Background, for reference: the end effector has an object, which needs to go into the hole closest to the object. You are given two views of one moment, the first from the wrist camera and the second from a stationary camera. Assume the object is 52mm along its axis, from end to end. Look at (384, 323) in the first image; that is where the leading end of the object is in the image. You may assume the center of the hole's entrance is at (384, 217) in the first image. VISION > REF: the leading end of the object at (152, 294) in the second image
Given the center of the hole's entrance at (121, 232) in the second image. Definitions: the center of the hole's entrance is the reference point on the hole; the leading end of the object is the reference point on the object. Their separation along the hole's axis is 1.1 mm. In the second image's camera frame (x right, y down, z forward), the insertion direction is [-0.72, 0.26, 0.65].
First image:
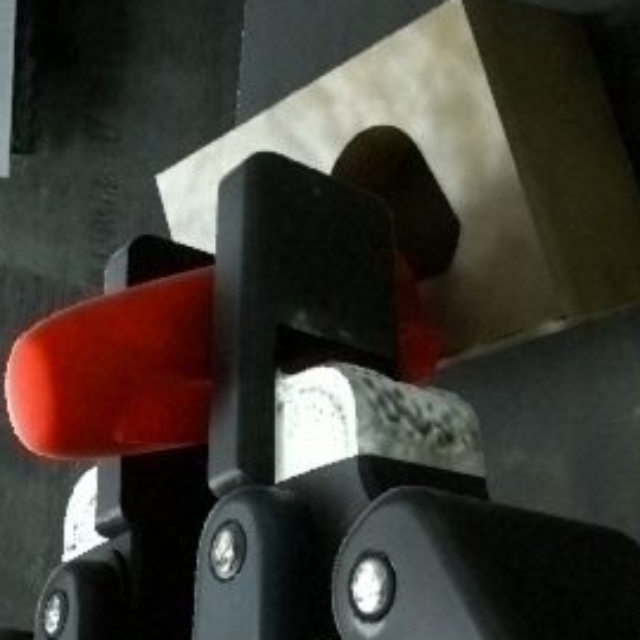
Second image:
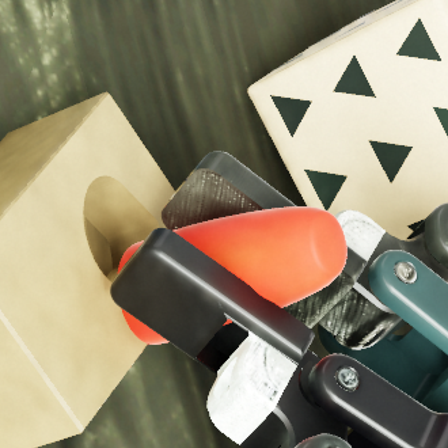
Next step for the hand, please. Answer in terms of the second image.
Swing the object's rear end 2° up in the image and 5° away from the camera, pivoting on its leading end. Move the object 13.9 mm up in the image and 1.1 mm toward the camera. Then push it straight in.

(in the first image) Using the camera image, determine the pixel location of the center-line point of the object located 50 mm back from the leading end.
(41, 397)

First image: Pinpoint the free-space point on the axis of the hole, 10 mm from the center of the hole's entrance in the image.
(334, 220)

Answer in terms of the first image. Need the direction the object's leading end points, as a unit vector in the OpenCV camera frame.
[0.72, -0.11, 0.69]

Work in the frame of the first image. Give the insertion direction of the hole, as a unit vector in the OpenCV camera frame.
[0.66, -0.07, 0.75]

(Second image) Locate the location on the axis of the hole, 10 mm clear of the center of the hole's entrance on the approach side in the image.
(157, 218)

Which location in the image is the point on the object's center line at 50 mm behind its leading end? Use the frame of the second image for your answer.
(332, 243)

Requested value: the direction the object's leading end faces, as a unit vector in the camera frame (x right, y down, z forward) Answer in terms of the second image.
[-0.68, 0.20, 0.71]

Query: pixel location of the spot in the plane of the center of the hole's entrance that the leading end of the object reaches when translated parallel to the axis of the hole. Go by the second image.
(148, 295)

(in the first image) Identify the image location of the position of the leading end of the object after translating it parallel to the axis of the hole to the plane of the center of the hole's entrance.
(389, 322)

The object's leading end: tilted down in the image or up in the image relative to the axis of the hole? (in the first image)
Up
